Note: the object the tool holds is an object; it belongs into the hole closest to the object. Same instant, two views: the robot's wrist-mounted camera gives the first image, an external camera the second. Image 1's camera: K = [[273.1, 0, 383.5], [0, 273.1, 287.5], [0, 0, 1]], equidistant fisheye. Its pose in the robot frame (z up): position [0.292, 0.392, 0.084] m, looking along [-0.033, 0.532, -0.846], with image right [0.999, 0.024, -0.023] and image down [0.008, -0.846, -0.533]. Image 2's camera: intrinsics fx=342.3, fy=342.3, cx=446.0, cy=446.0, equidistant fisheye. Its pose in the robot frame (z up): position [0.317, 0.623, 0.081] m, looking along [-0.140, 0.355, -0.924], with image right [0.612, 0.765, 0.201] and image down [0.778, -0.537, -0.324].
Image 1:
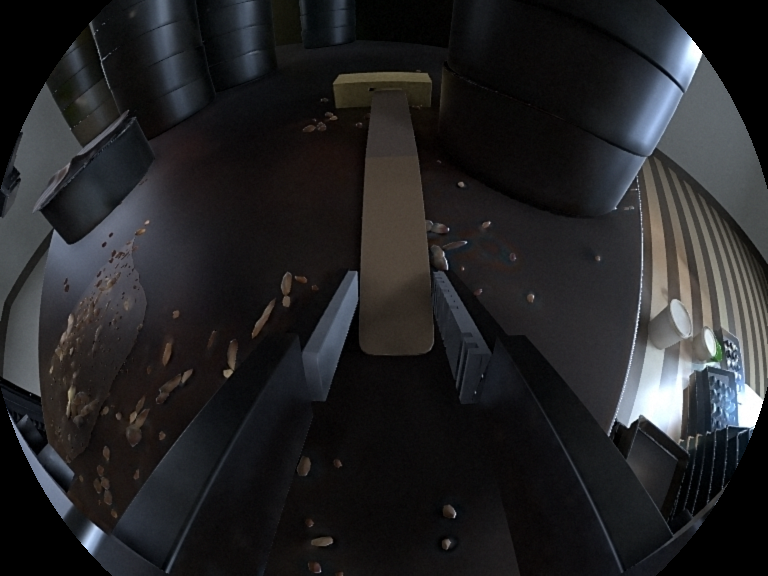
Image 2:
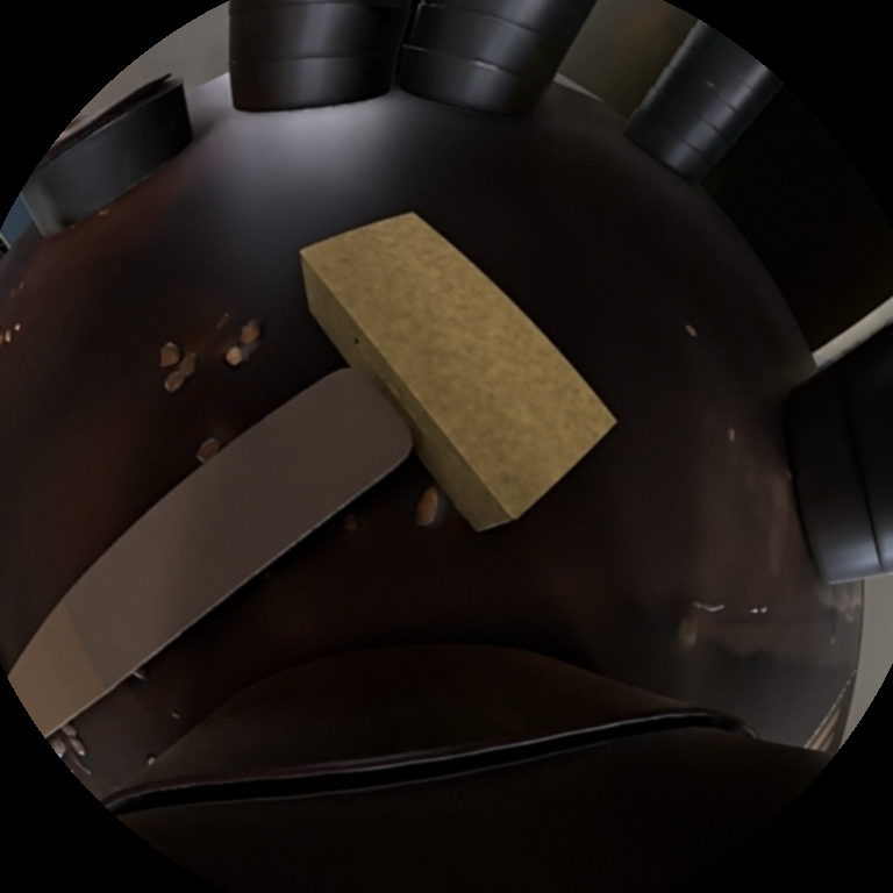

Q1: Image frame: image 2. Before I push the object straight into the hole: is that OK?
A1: Not yet. Swing the object's rear end 2.5° up in the image and 2.9° closer to the camera, pivoting on its leading end. Move the object 3.2 mm up in the image and 0.7 mm farther from the camera. Then push it straight in.
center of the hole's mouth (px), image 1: [385, 89]
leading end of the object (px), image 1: [389, 90]
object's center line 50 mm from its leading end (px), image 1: [389, 112]
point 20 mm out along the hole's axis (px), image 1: [385, 95]
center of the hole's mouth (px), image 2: [388, 383]
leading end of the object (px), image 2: [387, 399]
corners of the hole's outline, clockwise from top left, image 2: [355, 336], [428, 430], [426, 435], [355, 344]
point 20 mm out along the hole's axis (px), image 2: [315, 428]
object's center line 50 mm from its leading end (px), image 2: [215, 526]
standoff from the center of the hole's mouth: 2.4 mm
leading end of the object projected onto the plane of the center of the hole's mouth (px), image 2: [396, 394]
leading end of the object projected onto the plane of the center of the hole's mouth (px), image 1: [389, 89]

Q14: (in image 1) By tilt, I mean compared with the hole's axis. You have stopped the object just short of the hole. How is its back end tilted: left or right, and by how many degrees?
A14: Right, 1.5°

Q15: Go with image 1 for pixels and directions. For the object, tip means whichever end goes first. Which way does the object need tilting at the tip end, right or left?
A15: Right
